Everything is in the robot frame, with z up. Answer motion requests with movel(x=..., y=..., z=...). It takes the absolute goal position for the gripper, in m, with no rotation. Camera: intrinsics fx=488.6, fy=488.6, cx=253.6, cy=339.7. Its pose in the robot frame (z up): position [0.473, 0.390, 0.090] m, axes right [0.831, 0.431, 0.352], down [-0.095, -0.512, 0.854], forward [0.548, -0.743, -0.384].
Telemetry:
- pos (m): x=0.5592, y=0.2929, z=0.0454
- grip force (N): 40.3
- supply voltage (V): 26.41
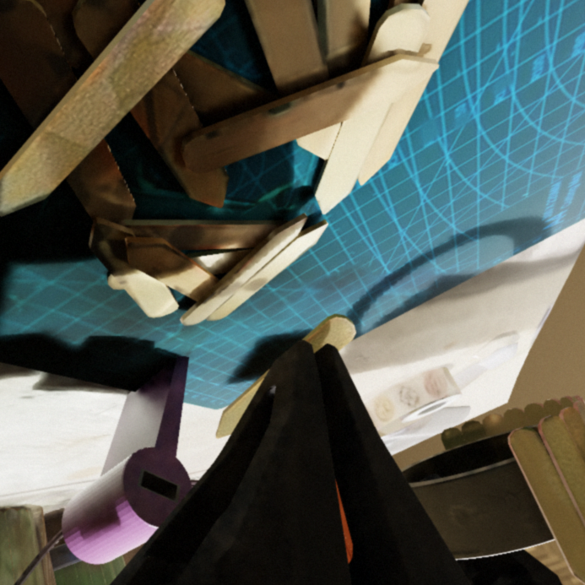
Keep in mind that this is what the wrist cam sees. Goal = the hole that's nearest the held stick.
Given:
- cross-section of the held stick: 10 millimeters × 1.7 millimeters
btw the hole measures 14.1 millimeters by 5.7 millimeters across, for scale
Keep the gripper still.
movel(x=0.5592, y=0.2929, z=0.0454)
